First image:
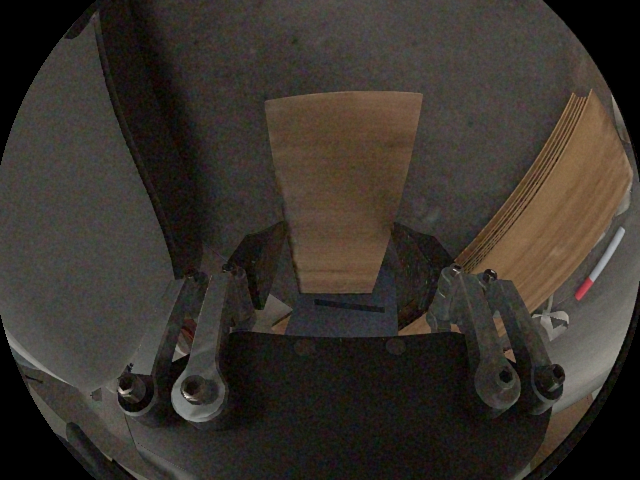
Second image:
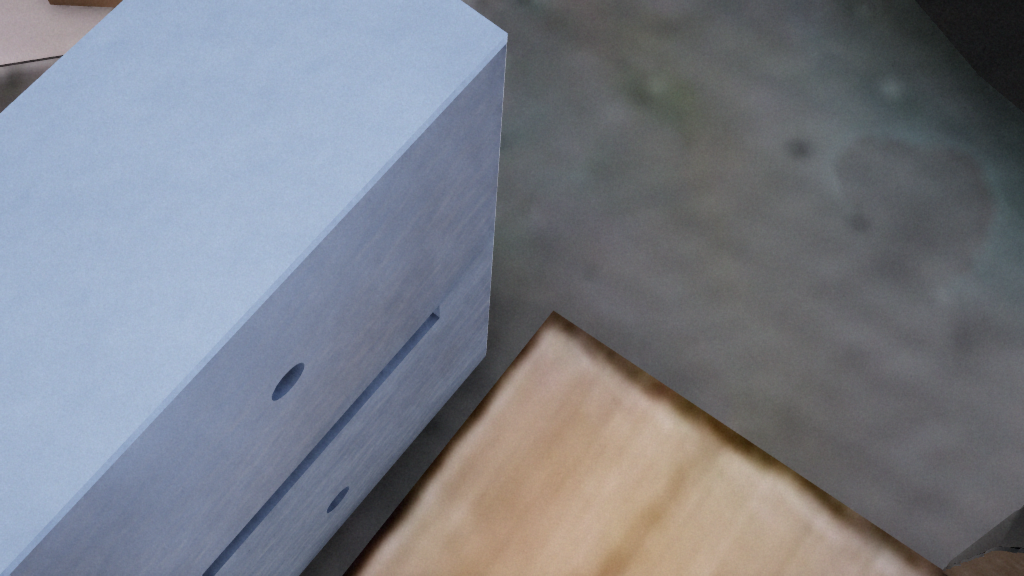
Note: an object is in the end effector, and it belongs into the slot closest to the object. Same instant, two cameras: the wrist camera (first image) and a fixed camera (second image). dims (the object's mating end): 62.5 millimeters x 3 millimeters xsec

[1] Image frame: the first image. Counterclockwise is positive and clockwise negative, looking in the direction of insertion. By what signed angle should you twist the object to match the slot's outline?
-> -9°
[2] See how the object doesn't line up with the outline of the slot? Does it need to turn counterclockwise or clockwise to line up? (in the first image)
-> clockwise
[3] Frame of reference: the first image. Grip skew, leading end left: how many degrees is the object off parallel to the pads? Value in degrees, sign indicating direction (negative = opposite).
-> 1
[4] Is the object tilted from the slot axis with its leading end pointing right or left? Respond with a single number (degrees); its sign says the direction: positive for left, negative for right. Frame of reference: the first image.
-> 1
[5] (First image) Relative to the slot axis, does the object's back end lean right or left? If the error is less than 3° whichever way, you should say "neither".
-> neither
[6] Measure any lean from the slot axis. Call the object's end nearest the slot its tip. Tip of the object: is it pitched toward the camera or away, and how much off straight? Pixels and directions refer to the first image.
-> Away, 14°
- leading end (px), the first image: (335, 292)
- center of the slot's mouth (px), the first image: (349, 306)
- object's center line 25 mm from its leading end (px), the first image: (336, 277)
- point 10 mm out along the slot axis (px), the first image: (349, 299)
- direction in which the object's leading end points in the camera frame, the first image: [0.02, 0.66, 0.75]
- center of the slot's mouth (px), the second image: (317, 450)
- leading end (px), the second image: (444, 452)
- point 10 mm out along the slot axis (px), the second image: (361, 486)
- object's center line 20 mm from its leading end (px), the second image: (531, 520)
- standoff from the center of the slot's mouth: 17.5 mm
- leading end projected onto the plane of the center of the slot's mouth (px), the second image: (366, 391)
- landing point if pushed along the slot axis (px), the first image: (334, 305)
